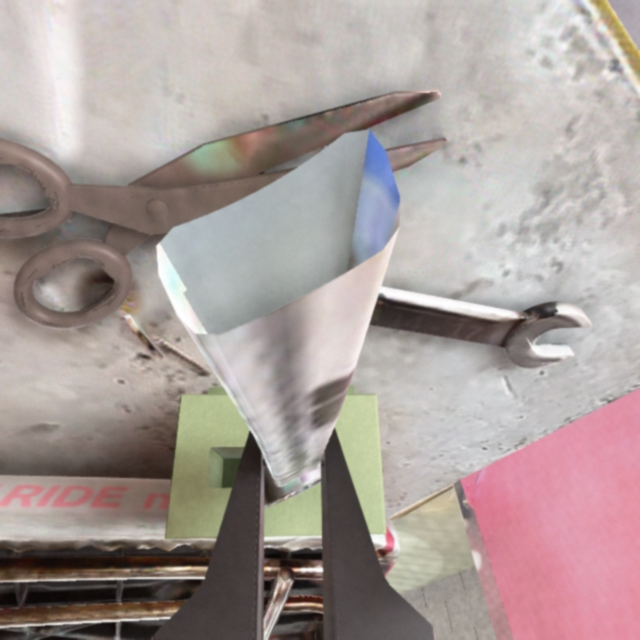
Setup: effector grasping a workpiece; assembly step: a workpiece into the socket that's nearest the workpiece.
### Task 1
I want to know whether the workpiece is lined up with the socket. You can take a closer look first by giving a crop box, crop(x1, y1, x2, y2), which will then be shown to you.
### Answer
crop(190, 340, 450, 600)
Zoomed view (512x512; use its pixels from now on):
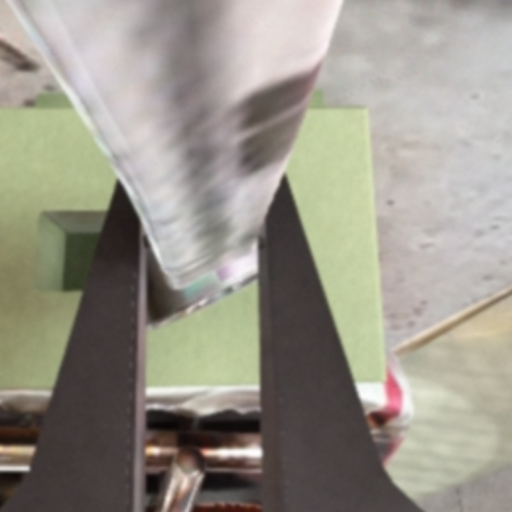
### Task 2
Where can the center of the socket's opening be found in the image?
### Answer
[111, 249]
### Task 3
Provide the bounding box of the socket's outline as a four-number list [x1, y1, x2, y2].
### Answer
[32, 209, 186, 291]
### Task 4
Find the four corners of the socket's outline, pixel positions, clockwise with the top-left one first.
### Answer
[39, 210], [186, 209], [185, 289], [32, 291]
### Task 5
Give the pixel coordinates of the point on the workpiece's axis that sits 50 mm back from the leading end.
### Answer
[195, 206]
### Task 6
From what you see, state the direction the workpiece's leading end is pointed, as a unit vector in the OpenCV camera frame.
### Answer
[-0.03, 0.42, 0.91]
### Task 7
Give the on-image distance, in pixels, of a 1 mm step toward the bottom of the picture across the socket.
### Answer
7.3
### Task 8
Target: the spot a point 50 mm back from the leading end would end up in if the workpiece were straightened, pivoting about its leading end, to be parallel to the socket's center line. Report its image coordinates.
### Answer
[218, 219]
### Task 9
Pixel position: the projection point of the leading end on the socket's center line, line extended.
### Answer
[97, 234]
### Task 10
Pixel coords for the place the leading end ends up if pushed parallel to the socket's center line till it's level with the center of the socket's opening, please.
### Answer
[206, 280]
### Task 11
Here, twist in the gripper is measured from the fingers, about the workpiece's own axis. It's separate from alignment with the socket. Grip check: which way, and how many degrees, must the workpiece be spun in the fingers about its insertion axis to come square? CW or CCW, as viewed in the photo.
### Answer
CW 24°
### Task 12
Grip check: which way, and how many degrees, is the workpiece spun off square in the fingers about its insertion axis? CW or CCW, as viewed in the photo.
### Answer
CCW 24°
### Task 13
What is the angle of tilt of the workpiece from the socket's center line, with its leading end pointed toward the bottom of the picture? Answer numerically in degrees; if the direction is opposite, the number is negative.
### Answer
1
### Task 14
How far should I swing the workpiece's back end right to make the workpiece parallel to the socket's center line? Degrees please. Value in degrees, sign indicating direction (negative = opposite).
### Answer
2
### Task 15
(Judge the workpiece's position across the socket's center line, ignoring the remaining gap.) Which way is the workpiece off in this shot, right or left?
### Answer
It's off to the right.
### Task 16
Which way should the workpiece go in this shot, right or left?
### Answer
It should go left.
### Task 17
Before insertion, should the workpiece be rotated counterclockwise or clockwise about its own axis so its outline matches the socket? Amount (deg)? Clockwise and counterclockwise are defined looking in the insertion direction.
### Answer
Clockwise, 25 degrees
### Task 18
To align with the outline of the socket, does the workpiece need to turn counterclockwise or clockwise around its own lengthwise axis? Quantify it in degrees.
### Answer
Clockwise, 25 degrees
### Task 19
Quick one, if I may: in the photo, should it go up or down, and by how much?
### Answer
Up, 4.1 mm
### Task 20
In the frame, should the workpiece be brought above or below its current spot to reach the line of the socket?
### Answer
Above
